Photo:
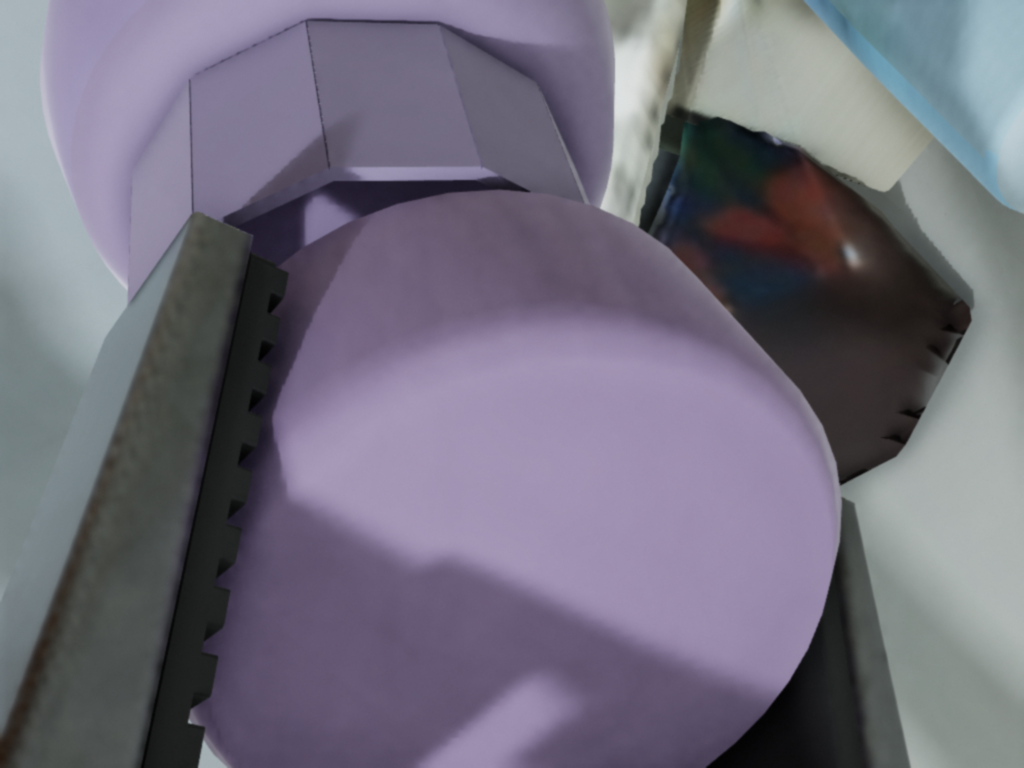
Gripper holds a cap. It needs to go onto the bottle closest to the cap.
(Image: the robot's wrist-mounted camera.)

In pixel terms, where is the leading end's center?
(467, 452)
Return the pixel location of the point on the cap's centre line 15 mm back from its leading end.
(503, 548)
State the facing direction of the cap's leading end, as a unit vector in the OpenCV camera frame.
[-0.24, -0.50, 0.83]
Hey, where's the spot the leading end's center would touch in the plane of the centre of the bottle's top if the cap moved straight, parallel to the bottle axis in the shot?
(452, 388)
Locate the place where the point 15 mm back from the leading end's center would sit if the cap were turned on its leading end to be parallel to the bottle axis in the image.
(496, 582)
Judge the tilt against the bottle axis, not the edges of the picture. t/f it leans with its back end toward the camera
true
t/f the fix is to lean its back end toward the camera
false
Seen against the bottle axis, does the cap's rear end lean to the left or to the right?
right
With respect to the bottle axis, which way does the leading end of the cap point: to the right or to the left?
left
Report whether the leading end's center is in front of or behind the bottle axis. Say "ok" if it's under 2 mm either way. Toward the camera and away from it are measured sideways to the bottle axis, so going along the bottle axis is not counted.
behind
